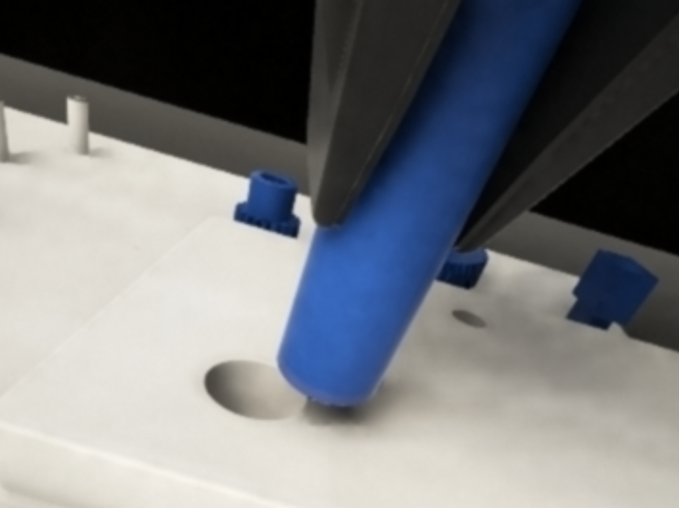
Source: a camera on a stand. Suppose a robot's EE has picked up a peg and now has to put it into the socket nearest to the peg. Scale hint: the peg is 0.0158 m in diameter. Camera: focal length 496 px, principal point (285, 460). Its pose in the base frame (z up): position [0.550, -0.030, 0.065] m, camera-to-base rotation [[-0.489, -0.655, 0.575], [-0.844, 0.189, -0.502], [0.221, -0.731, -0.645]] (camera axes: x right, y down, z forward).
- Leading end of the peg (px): (326, 371)
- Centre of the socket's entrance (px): (256, 387)
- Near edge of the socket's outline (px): (246, 416)
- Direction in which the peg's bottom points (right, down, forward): [-0.25, 0.63, 0.74]
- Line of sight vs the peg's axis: 54°
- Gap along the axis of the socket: 8 mm
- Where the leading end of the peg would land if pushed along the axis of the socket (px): (313, 412)
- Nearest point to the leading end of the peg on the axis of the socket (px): (265, 345)
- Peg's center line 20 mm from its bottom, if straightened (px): (370, 235)
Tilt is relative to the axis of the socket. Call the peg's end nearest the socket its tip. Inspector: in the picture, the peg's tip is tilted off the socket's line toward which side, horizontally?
Left
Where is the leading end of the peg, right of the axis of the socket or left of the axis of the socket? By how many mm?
10 mm right
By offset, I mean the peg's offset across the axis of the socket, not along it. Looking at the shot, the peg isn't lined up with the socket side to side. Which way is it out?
Right
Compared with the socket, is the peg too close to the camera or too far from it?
Too close
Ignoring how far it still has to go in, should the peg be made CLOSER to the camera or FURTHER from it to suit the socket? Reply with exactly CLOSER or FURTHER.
FURTHER
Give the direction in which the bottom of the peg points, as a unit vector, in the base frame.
[0.13, -0.04, -0.99]
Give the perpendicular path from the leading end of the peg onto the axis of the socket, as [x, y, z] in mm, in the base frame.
[8.3, 6.1, 0.0]
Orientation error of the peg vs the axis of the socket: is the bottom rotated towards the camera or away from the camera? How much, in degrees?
7° away
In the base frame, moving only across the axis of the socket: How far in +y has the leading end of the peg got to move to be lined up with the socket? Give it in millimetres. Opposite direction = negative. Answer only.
6
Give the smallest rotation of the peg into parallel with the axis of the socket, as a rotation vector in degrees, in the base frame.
[2, 8, 0]
